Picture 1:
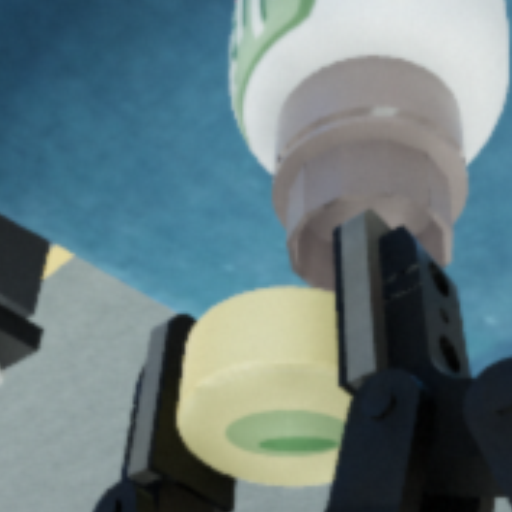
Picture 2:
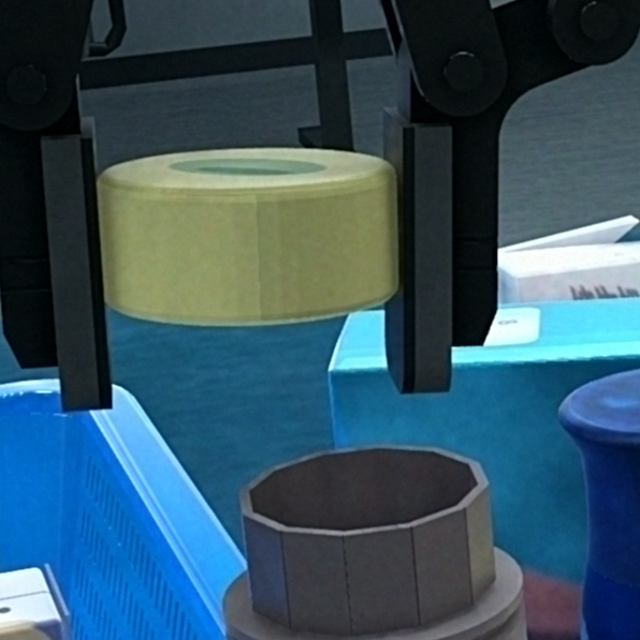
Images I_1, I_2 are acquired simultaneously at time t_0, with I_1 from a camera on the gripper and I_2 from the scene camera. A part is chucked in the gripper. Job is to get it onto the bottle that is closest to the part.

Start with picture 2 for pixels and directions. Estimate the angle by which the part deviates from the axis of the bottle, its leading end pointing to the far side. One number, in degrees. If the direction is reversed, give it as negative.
-4
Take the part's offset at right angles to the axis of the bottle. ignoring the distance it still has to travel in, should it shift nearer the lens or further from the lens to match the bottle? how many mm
nearer the lens, 9 mm
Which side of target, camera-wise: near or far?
Far.
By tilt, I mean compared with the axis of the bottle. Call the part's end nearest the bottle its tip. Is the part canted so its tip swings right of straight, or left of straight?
Left
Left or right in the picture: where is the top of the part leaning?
Right
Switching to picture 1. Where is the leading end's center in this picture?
(290, 354)
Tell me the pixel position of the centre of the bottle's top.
(369, 251)
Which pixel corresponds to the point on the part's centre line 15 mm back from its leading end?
(288, 420)
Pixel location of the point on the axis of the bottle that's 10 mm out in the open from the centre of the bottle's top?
(369, 290)
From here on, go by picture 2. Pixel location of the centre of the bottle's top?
(362, 487)
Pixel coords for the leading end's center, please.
(252, 297)
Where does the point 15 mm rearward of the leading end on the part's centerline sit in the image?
(247, 188)
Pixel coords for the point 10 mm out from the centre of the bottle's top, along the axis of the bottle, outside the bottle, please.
(356, 418)
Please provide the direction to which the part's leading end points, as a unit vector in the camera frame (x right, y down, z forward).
[0.02, 0.98, 0.22]
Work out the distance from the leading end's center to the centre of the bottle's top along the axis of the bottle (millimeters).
26 mm
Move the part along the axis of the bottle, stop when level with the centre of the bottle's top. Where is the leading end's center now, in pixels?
(270, 474)
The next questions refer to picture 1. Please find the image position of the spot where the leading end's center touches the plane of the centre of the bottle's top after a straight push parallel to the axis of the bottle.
(295, 249)
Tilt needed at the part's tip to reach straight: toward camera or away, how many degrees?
Toward, 5°
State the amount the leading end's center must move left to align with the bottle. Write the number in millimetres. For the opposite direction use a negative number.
-15
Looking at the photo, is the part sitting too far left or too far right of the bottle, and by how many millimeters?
Too far left, 15 mm
